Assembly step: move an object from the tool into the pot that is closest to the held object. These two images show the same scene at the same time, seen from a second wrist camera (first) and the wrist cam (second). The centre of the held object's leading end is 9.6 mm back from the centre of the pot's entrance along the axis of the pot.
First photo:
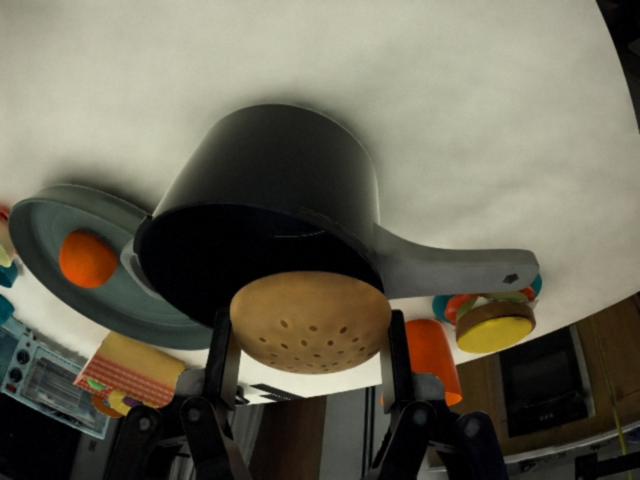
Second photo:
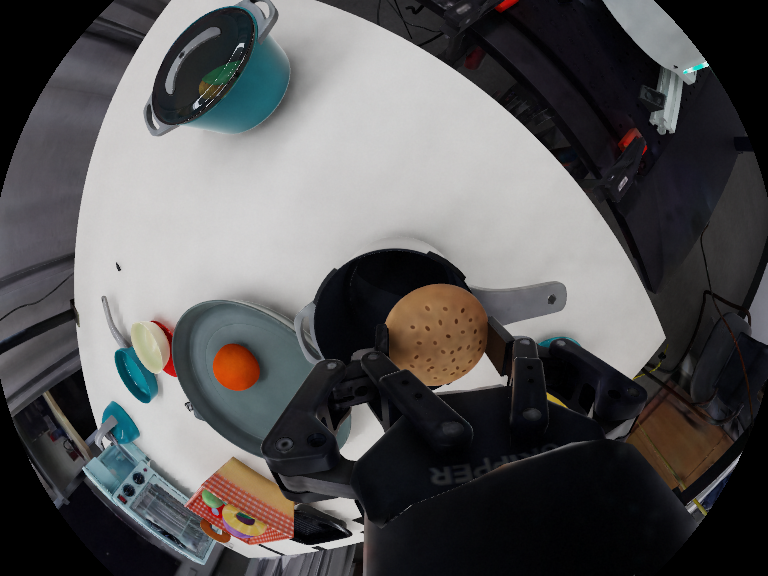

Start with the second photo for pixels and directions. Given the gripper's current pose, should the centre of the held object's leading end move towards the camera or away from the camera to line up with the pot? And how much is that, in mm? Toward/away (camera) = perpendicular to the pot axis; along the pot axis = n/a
away, 2.5 mm

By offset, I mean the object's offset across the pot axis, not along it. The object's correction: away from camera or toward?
Away from the camera.

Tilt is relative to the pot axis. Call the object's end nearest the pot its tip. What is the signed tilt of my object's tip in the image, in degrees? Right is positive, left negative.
-4°

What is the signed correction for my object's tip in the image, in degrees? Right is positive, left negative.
4°

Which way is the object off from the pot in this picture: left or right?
right

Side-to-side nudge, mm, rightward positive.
-26.1 mm
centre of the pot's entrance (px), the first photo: (255, 294)
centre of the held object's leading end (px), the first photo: (310, 316)
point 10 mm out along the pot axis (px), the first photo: (250, 313)
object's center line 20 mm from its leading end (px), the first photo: (307, 361)
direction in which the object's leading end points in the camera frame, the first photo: [0.03, -0.76, 0.65]
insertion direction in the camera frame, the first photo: [0.10, -0.76, 0.65]
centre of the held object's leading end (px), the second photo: (435, 334)
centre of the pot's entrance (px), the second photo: (395, 332)
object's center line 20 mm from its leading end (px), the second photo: (441, 351)
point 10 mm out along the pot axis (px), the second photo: (394, 340)
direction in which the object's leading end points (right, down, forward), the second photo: [0.02, -0.30, 0.95]
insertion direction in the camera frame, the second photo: [0.09, -0.31, 0.95]
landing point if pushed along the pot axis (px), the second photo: (434, 328)
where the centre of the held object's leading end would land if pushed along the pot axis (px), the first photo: (313, 296)

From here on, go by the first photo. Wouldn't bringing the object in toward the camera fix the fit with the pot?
No

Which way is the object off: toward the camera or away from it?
Toward the camera, 7.5 mm.
